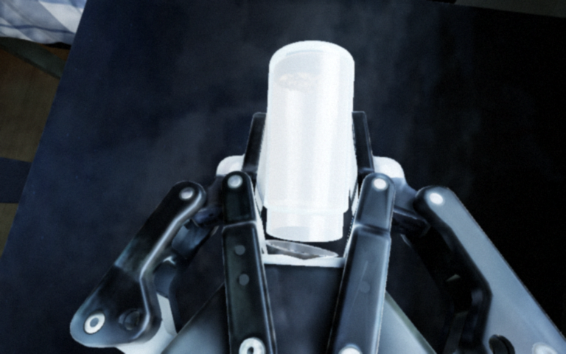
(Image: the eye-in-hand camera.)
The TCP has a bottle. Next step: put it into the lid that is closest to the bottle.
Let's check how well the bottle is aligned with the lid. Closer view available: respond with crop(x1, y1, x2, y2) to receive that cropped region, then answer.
crop(120, 30, 420, 330)
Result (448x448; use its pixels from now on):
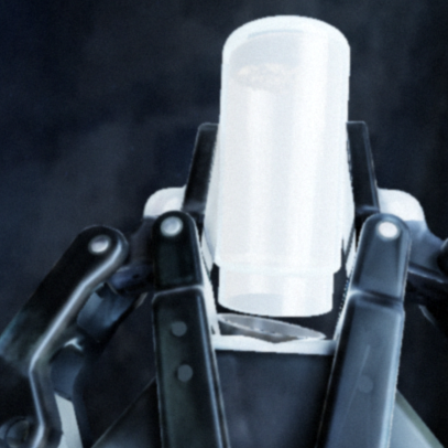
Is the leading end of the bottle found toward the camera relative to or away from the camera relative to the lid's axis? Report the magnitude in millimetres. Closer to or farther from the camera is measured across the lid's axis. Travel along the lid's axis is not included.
Can't tell exactly from this view: probably between 29.0 mm toward and 14.0 mm toward. A closer look or another angle would help.
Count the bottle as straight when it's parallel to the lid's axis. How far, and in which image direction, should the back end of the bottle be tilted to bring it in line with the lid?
7° to the right
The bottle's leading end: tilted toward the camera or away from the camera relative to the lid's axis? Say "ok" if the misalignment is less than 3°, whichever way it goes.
Away
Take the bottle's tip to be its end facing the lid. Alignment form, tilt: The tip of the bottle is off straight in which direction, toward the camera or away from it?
The tip is off straight by 8° away from the camera.
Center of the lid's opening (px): [270, 325]
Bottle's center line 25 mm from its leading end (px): [277, 230]
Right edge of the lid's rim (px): [321, 335]
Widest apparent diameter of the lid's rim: 104 px
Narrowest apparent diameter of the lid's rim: 13 px
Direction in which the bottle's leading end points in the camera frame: [-0.04, 1.00, 0.01]
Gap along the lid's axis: 10.2 mm
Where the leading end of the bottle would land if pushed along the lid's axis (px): [269, 333]
